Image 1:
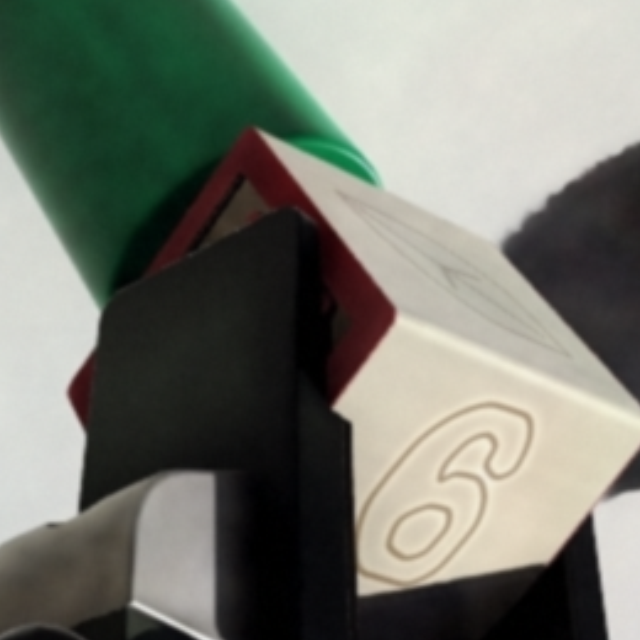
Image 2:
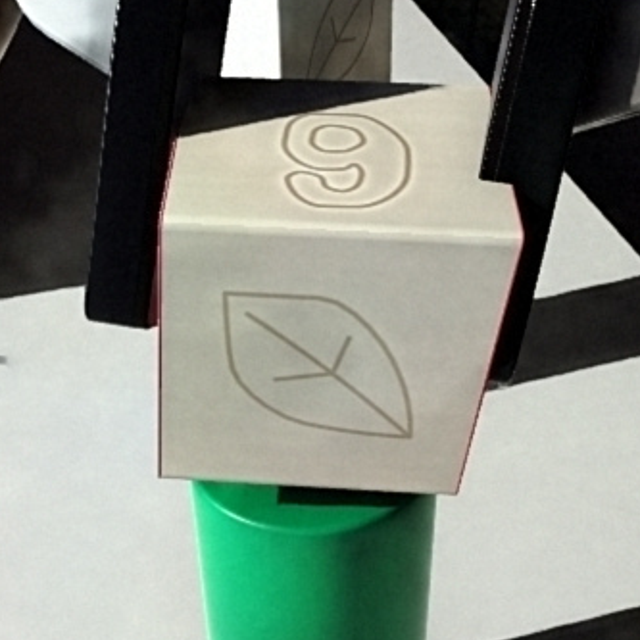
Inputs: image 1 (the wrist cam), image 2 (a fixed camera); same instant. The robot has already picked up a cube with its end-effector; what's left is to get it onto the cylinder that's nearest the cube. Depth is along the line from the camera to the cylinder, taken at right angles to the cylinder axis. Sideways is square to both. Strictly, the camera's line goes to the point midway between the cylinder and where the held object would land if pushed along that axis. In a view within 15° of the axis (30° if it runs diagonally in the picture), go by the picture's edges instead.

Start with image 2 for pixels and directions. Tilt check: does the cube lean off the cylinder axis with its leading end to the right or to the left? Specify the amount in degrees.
Left, 6.4°
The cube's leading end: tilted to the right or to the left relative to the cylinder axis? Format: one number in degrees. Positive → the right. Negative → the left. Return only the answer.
-6.4
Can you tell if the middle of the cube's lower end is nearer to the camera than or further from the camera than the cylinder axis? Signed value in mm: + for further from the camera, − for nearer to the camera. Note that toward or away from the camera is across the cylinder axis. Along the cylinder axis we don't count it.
0.2
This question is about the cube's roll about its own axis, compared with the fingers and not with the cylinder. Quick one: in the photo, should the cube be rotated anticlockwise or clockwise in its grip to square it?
It should be rotated clockwise in its grip.
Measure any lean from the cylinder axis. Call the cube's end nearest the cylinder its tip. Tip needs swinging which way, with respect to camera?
Toward the camera.
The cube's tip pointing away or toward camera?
away
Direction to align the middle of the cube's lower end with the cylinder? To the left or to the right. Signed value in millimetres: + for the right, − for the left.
0.5
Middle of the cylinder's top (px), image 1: (254, 265)
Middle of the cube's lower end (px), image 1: (283, 309)
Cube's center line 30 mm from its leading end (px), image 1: (425, 519)
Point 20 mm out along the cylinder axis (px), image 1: (347, 406)
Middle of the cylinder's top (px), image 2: (312, 446)
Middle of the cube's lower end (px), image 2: (307, 401)
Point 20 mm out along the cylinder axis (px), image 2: (310, 290)
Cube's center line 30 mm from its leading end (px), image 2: (338, 145)
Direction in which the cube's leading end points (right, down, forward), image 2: [0.01, 0.70, 0.72]
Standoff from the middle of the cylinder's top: 6.2 mm
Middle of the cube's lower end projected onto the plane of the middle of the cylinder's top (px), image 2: (307, 445)
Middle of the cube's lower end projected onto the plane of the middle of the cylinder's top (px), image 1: (256, 268)
